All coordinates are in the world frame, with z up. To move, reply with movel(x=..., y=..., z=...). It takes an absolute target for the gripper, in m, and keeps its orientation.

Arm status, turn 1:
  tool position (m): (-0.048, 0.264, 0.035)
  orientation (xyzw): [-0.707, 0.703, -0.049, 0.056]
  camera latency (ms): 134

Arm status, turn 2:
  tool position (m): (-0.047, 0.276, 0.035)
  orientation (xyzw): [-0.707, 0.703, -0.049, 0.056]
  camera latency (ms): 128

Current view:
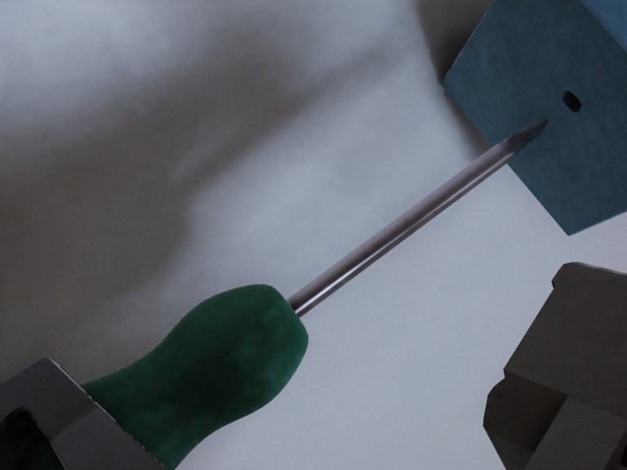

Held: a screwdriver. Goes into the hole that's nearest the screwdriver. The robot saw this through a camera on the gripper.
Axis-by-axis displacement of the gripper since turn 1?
(0.001, 0.012, 0.000)
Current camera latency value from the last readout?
128 ms
